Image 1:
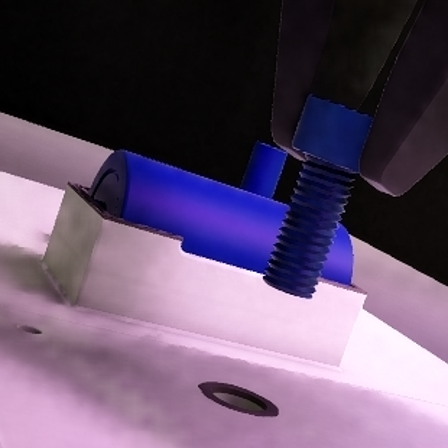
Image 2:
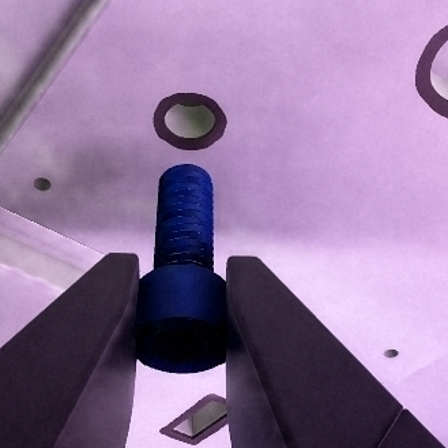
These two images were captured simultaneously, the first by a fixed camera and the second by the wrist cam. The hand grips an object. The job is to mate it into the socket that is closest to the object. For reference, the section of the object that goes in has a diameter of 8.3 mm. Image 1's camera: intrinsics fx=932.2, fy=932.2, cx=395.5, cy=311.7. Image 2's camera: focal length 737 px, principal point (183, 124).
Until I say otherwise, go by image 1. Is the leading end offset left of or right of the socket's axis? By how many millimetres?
right, 1.2 mm
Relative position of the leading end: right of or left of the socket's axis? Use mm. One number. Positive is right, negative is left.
+1.2
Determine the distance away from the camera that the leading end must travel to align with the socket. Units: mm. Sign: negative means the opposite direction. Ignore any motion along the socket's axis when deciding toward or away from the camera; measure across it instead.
-2.3
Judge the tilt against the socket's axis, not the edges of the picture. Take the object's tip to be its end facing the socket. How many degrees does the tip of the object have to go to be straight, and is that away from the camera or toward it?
1.7°, toward the camera
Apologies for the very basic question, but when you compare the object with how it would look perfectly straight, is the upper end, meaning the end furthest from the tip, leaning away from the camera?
No
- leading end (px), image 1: (287, 288)
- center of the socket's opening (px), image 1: (239, 398)
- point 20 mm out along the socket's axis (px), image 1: (284, 275)
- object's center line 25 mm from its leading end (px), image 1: (343, 130)
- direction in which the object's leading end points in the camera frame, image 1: [-0.35, 0.92, 0.16]
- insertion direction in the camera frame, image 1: [-0.35, 0.93, 0.13]
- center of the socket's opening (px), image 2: (189, 122)
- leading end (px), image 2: (186, 183)
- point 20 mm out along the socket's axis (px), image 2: (186, 205)
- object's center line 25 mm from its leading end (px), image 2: (181, 325)
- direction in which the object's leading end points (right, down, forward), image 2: [0.02, -0.66, 0.75]
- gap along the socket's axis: 17.9 mm
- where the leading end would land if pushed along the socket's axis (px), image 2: (189, 110)
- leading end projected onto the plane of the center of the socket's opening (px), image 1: (248, 397)
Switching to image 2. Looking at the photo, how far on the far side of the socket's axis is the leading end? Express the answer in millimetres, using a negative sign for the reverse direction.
-2.6
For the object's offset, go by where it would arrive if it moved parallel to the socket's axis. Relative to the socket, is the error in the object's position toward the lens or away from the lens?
Toward the lens
